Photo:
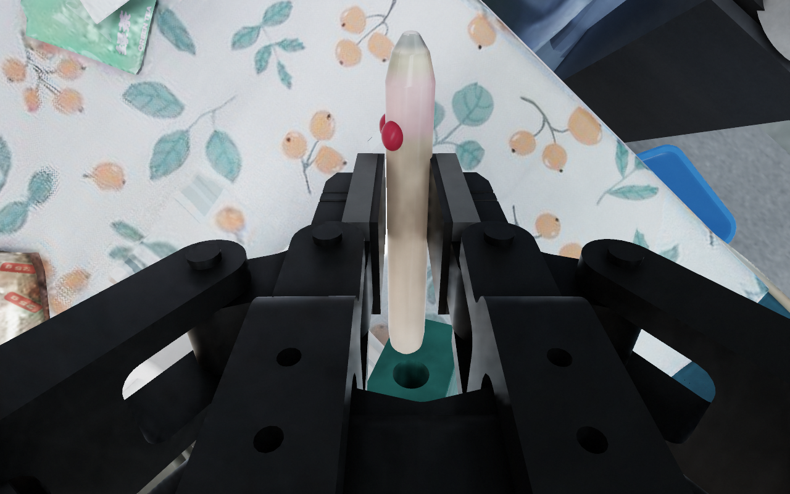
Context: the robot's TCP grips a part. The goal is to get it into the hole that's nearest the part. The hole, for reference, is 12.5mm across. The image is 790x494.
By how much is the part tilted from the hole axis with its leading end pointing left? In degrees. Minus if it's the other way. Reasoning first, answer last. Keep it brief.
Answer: Leading end at (406, 348)
50 mm back along its center line: (408, 210)
If it were straight, that would be at (410, 210)
The difference has a component of 2.1 px left
At about 3.85 px/mm, that's 2.1 / 3.85 = 0.5 mm
Its rear end leans asin(0.5 / 50) = 1° that way, so its leading end points right
Final answer: -1
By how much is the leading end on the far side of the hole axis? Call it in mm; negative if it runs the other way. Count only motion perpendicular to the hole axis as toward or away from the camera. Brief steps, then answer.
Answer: Leading end at (406, 348), hole at (410, 373)
Gap along the axis ≈ 13.5 mm
Pushed straight in, it lands at (405, 377)
Its miss has a component of 3.6 px toward the camera
Scale that way ≈ 2.32 px/mm
Offset = 3.6 / 2.32 = 1.6 mm
Final answer: -1.6
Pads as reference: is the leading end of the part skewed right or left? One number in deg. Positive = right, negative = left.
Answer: 0
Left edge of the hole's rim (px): (392, 373)
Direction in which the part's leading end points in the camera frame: [0.00, 0.84, 0.54]
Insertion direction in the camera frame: [-0.01, 0.84, 0.54]
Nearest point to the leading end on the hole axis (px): (412, 345)
